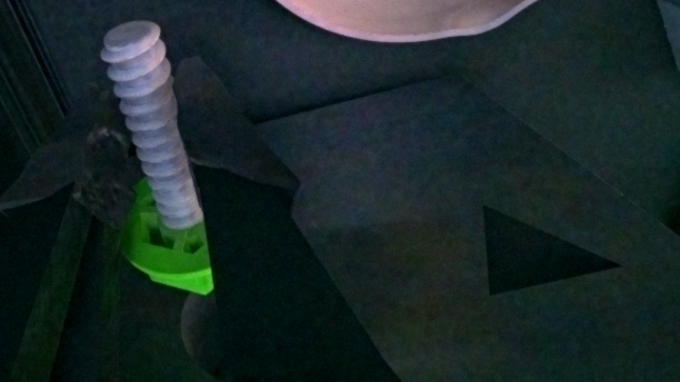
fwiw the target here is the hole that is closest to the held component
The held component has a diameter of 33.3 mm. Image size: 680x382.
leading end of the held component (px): x=196, y=246
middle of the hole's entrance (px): x=246, y=316
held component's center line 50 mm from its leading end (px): x=141, y=77
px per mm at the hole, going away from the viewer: 3.5
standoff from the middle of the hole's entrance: 26.3 mm
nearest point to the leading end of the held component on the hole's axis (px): x=226, y=245
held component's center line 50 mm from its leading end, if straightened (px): x=140, y=66
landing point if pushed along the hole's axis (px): x=218, y=316
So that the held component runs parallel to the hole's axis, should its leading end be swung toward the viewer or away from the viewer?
toward
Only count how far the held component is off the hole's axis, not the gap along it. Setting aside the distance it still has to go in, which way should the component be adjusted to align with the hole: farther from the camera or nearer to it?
Nearer
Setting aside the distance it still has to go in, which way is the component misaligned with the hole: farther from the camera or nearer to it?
Farther
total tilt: 5°
